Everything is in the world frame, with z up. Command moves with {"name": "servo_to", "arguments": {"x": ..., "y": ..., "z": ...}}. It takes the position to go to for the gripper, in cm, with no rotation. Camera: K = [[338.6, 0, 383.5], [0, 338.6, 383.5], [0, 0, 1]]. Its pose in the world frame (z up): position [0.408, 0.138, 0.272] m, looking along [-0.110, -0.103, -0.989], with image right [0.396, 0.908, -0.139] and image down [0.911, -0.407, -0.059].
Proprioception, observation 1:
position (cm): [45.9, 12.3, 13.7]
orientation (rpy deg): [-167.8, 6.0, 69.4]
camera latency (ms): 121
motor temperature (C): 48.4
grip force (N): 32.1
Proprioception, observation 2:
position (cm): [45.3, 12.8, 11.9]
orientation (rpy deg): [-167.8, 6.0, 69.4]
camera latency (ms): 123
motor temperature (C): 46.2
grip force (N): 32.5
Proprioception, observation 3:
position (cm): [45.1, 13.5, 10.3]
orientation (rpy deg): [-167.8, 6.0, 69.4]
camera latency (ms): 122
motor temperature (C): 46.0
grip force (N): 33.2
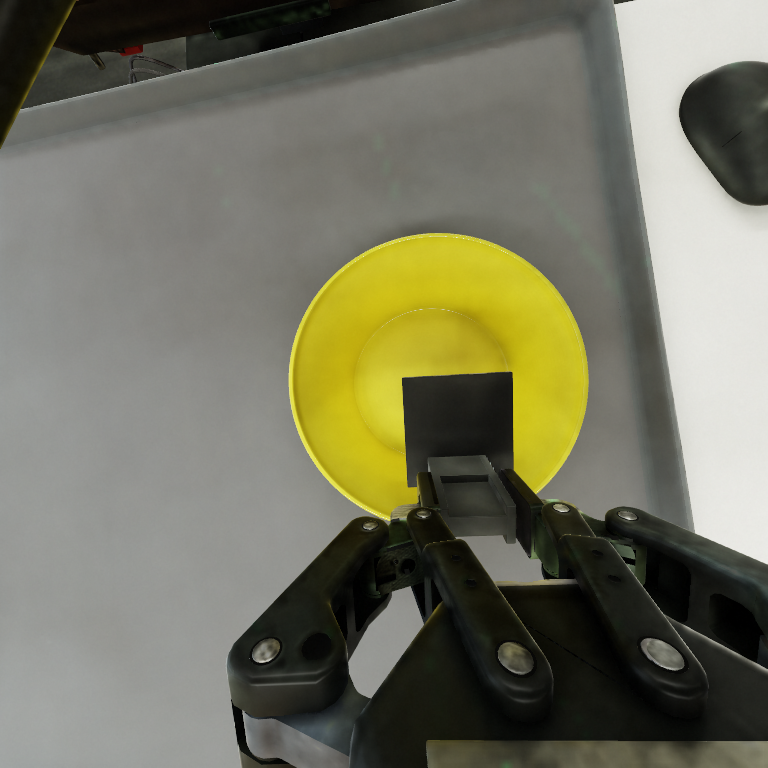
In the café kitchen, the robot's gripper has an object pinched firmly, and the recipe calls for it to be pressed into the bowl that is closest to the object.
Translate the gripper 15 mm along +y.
{"name": "servo_to", "arguments": {"x": 45.1, "y": 15.0, "z": 10.3}}
